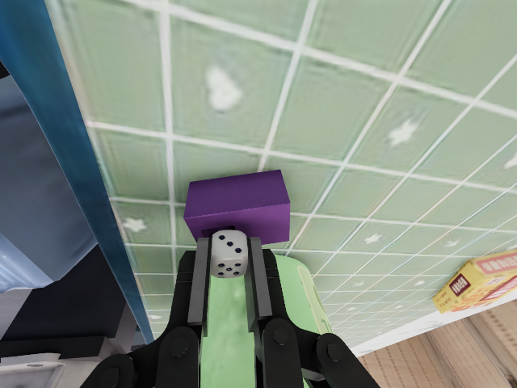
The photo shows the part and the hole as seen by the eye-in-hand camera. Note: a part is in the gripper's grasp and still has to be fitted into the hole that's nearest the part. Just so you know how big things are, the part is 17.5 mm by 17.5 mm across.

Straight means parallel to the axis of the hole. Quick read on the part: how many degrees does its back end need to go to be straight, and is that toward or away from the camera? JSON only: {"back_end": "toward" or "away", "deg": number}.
{"back_end": "away", "deg": 4}

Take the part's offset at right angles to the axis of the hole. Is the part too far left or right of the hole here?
right

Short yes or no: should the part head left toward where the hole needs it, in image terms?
Yes

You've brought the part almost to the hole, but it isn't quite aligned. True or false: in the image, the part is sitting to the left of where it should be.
False

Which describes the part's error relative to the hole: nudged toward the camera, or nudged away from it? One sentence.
It's nudged toward the camera.

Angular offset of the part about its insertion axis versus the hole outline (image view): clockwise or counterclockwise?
clockwise

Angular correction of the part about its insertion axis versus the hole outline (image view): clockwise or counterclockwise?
counterclockwise
